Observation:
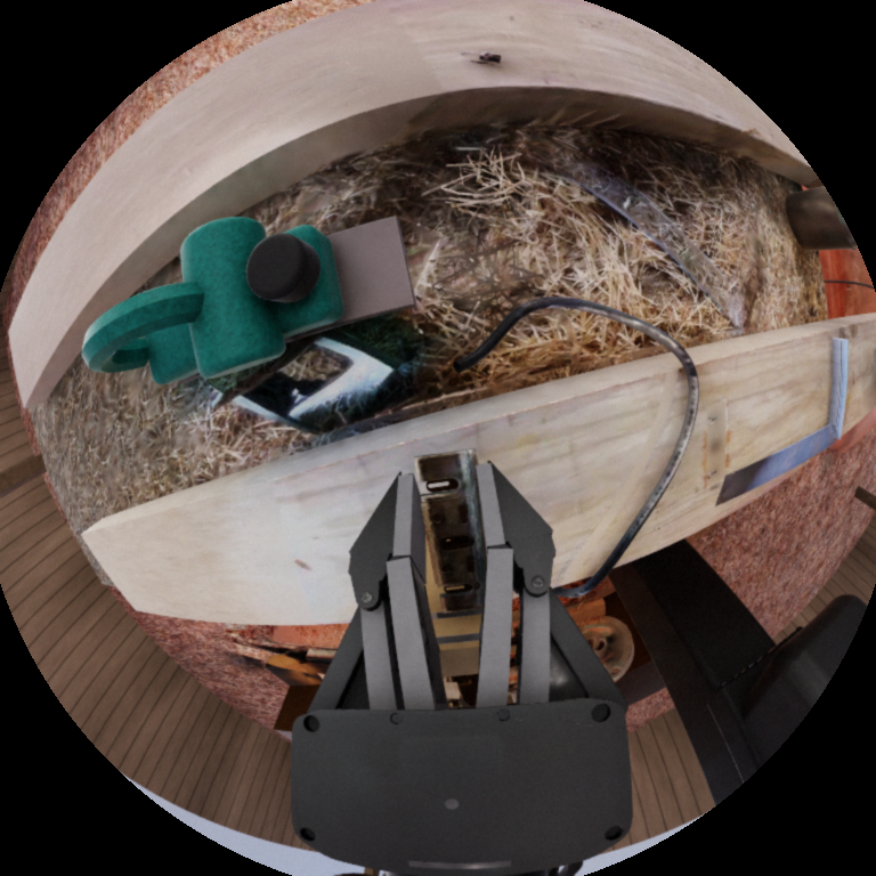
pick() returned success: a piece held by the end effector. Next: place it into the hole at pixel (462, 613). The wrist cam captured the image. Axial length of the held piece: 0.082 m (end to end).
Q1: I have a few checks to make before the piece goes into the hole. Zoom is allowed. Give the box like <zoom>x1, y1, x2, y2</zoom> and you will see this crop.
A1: <zoom>310, 450, 560, 700</zoom>
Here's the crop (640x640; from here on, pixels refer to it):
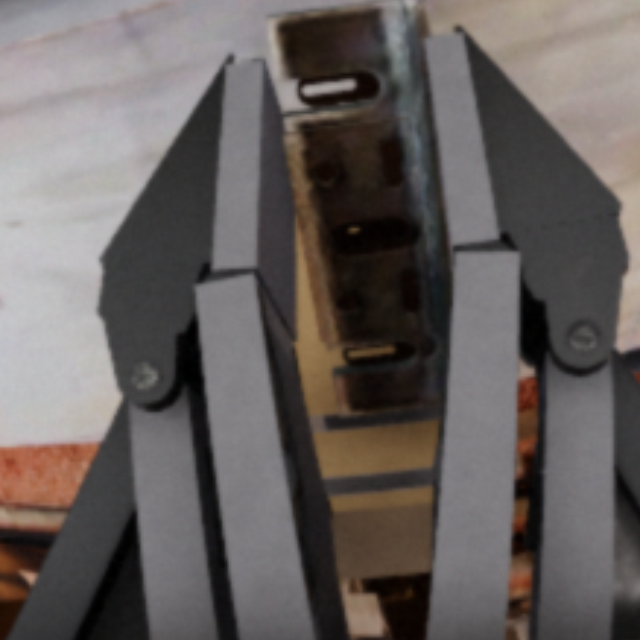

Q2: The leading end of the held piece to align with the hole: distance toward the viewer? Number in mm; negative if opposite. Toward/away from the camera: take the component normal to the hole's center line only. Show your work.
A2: Leading end at (406, 405), hole at (389, 416)
Gap along the axis ≈ 8.8 mm
Pushed straight in, it lands at (410, 432)
Its miss has a component of 18.8 px toward the viewer
Scale that way ≈ 3.54 px/mm
Offset = 18.8 / 3.54 = 5.3 mm
So: -5.3

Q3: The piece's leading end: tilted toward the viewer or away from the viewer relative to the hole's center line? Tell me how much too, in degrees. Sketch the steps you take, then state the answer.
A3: If it were straight, the piece would be seen about 41° from end-on
It's seen about 51° from end-on
Its tail end leans 51 - 41 = 10° away from the viewer, so its leading end points toward the viewer
So: 10° toward
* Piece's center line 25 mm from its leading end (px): (391, 303)
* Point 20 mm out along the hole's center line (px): (377, 353)
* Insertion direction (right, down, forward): [0.15, 0.94, 0.30]
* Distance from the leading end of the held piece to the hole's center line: 6.5 mm
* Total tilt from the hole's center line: 10°
